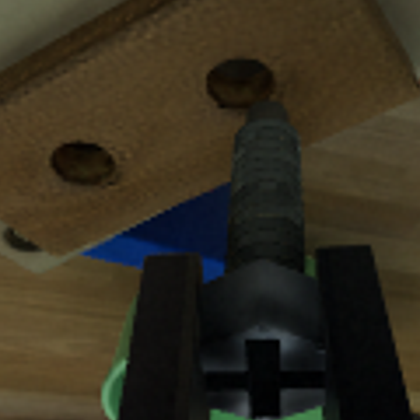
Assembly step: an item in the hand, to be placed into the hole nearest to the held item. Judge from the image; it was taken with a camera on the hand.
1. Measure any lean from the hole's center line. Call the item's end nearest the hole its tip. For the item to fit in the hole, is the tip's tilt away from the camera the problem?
Yes
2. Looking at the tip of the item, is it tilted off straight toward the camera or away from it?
Away
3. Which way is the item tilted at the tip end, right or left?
Right
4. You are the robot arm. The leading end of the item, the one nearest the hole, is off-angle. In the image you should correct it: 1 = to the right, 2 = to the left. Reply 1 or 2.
2
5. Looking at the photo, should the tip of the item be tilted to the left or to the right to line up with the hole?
To the left.
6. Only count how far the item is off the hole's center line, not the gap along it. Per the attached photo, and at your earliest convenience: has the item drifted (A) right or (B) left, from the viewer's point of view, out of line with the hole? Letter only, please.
A
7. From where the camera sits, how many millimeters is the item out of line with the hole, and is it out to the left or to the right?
4.3 mm, to the right
